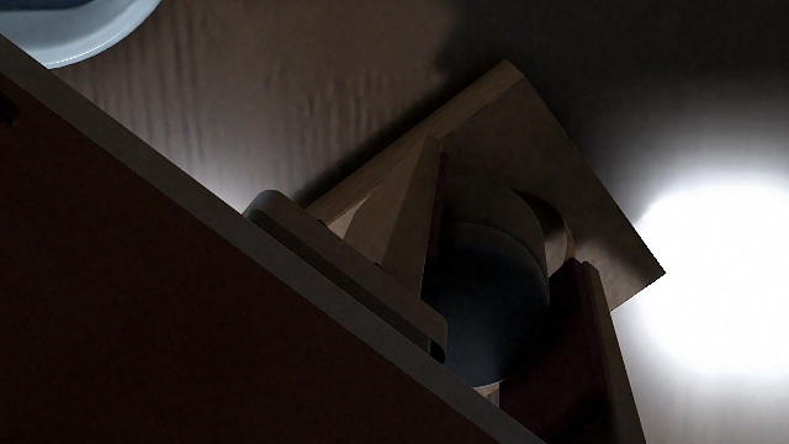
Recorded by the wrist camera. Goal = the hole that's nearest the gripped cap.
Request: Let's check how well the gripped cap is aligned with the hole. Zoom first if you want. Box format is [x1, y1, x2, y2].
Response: [330, 20, 680, 370]
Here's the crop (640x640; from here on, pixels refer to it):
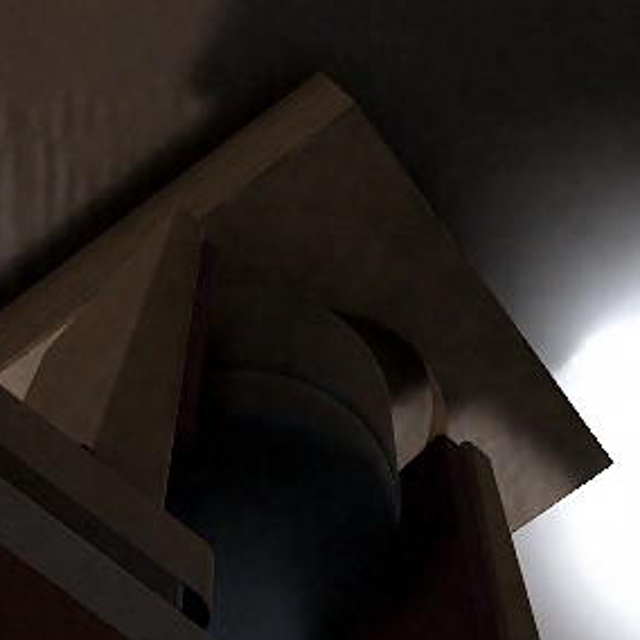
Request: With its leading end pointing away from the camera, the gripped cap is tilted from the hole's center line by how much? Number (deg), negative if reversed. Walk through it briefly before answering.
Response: Leading end at (245, 420)
20 mm back along its center line: (240, 513)
If it were straight, that would be at (260, 482)
The difference has a component of 24.5 px farther from the camera
At about 9.72 px/mm, that's 24.5 / 9.72 = 2.5 mm
Its back end leans asin(2.5 / 20) = 7° that way, so its leading end points closer to the camera
Answer: -7
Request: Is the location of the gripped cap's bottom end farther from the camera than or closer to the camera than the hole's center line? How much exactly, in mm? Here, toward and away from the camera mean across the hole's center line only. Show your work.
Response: Leading end at (245, 420), hole at (313, 438)
Gap along the axis ≈ 19.3 mm
Pushed straight in, it lands at (233, 371)
Its miss has a component of 86.9 px closer to the camera
Scale that way ≈ 7.99 px/mm
Offset = 86.9 / 7.99 = 10.9 mm
Answer: 10.9 mm closer
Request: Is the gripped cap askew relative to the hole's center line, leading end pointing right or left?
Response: Right
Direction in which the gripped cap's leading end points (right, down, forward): [0.09, -0.42, 0.90]
